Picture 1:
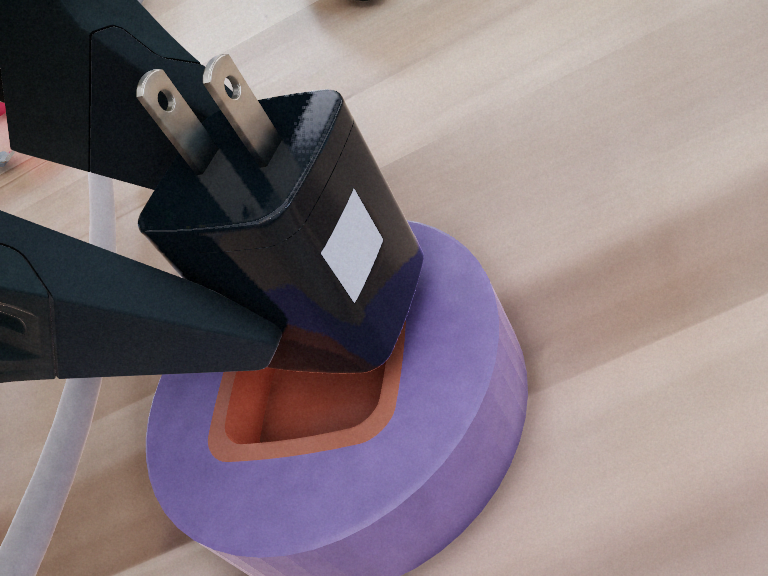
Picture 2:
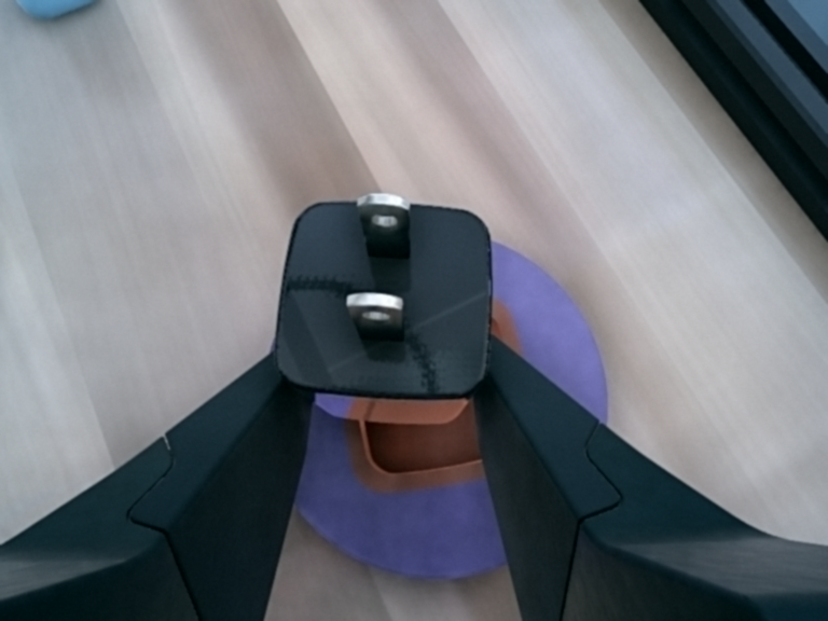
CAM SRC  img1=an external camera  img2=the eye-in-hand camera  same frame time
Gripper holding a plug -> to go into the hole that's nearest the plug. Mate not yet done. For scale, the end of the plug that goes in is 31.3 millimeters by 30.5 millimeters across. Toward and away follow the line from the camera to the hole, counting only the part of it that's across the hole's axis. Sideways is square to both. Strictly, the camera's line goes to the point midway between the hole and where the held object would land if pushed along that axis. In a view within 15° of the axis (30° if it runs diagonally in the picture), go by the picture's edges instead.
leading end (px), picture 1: [341, 306]
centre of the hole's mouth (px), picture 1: [308, 358]
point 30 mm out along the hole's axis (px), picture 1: [222, 259]
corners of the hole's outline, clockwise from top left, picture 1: [254, 306], [395, 274], [379, 426], [215, 449]
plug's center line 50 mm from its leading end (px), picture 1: [195, 95]
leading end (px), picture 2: [395, 351]
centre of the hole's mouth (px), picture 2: [435, 388]
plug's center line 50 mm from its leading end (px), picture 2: [380, 262]
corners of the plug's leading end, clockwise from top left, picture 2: [330, 280], [470, 289], [464, 428], [314, 417]
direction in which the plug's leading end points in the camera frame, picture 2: [0.00, 0.29, 0.96]
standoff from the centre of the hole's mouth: 0.49 cm
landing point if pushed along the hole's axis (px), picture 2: [395, 355]
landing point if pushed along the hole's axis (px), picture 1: [353, 321]
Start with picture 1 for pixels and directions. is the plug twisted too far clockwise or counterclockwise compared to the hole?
clockwise
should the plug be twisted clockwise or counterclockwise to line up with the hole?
counterclockwise
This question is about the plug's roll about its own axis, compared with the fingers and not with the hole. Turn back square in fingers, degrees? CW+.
-6°
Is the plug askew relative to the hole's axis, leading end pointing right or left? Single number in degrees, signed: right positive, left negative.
-1
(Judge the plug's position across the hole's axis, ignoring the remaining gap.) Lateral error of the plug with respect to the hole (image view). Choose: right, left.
Right
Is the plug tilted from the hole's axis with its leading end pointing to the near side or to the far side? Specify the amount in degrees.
far side, 1°
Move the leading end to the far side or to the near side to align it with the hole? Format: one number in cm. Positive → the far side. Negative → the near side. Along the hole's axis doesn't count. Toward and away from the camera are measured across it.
-0.06
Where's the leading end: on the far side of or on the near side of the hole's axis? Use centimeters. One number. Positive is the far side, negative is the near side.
0.06
